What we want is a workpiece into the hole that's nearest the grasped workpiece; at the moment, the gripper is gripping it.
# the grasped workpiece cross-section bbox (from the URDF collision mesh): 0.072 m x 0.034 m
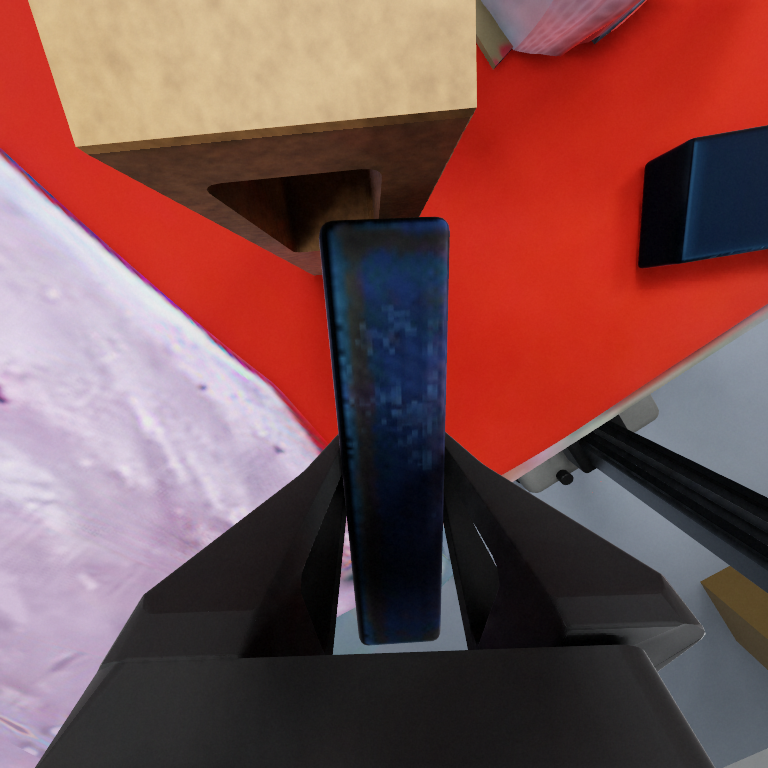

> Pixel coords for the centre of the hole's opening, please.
(322, 226)
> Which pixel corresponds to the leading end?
(381, 240)
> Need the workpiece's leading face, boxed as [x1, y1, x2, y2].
[318, 212, 449, 255]
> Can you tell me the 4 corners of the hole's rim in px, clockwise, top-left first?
(197, 185), (382, 166), (376, 244), (295, 253)
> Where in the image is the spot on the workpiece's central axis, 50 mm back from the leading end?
(386, 374)
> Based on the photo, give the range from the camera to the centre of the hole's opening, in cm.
10.9 cm
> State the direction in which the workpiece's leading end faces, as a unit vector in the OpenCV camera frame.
[-0.04, -0.95, -0.30]
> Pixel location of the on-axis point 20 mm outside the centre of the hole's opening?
(331, 290)
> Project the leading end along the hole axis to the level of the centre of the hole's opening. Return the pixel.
(379, 227)
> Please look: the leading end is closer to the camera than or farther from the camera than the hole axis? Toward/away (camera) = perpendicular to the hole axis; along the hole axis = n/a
Farther
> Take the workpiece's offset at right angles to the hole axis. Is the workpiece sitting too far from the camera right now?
Yes
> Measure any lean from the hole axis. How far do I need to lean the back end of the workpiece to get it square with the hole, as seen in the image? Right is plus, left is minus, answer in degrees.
3°
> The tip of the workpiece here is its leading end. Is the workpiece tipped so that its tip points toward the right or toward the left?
Its tip points toward the right.
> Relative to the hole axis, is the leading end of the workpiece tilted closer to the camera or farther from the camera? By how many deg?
Closer, 2 deg
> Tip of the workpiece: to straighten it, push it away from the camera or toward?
Away
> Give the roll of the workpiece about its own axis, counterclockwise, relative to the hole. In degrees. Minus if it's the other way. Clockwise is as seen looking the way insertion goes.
1
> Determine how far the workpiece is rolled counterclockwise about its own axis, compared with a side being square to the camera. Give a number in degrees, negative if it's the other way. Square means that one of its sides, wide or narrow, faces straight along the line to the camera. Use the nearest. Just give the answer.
-2
